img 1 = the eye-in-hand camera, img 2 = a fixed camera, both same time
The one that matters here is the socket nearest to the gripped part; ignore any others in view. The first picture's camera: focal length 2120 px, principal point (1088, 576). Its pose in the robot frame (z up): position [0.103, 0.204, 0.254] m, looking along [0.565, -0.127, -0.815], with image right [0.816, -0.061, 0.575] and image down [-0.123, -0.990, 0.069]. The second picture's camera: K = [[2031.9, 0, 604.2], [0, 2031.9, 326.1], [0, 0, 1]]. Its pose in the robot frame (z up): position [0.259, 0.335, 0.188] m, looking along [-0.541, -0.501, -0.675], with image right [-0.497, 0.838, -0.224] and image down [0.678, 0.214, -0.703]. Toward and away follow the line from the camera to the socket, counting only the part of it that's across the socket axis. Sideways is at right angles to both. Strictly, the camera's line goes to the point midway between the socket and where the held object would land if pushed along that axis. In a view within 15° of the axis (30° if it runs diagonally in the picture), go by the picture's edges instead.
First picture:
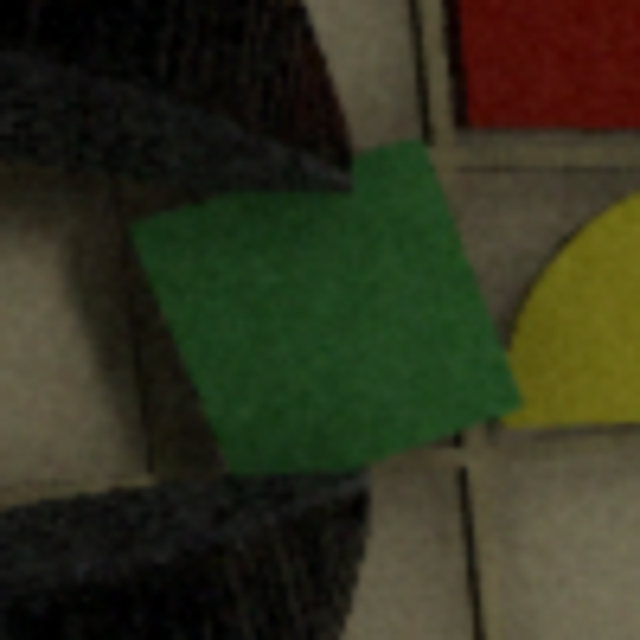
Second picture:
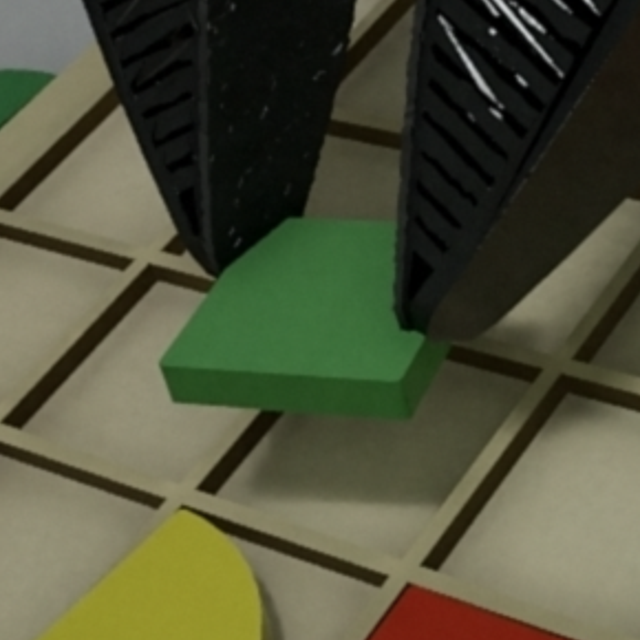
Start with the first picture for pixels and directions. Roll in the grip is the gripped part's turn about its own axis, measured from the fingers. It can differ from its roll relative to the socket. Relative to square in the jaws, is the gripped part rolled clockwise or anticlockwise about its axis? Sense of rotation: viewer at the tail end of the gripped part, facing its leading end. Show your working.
Across its leading end, its midline runs from (272, 183) to (381, 454)
Square in the fingers, that would run from (320, 176) to (335, 463)
So it's rolled about 18° anticlockwise
Answer: Anticlockwise
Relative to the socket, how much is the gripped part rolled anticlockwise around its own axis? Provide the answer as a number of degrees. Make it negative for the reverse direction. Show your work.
Across its leading end, its midline runs from (272, 183) to (381, 454)
Matched to the socket, that would run from (312, 176) to (342, 463)
So it's rolled about 16° anticlockwise
Answer: 16
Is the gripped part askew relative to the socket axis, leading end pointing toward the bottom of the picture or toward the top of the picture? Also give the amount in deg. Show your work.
Leading end at (327, 321)
10 mm back along its center line: (341, 318)
If it were straight, that would be at (359, 317)
The difference has a component of 1.5 px toward the bottom of the picture
At about 11.37 px/mm, that's 1.5 / 11.37 = 0.1 mm
Its tail end leans asin(0.1 / 10) = 1° that way, so its leading end points toward the top of the picture
Answer: Up, 1°
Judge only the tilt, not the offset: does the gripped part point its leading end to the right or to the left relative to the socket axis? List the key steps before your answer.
Leading end at (327, 321)
10 mm back along its center line: (341, 318)
If it were straight, that would be at (359, 317)
The difference has a component of 17.5 px to the left
At about 11.49 px/mm, that's 17.5 / 11.49 = 1.5 mm
Its tail end leans asin(1.5 / 10) = 9° that way, so its leading end points to the right
Answer: Right
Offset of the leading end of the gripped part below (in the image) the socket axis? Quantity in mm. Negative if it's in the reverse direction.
0.9
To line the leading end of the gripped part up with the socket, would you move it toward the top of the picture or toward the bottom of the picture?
Up
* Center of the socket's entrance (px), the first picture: (311, 316)
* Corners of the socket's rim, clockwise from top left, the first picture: (141, 171), (438, 167), (465, 447), (176, 473)
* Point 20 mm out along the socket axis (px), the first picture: (372, 309)
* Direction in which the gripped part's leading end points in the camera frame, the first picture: [-0.44, -0.09, 0.89]
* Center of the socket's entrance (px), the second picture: (369, 429)
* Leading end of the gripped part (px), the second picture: (337, 331)
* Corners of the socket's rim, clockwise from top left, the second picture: (341, 312), (545, 368), (401, 562), (192, 490)
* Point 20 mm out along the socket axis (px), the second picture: (309, 295)
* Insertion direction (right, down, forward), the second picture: [0.22, 0.70, 0.67]
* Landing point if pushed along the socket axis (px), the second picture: (374, 414)
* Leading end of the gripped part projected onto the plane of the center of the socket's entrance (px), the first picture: (290, 324)
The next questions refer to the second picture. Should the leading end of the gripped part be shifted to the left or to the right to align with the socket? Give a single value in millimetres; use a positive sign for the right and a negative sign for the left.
-1.1
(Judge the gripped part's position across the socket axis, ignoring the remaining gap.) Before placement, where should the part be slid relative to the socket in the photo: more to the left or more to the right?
It should be slid more to the left.
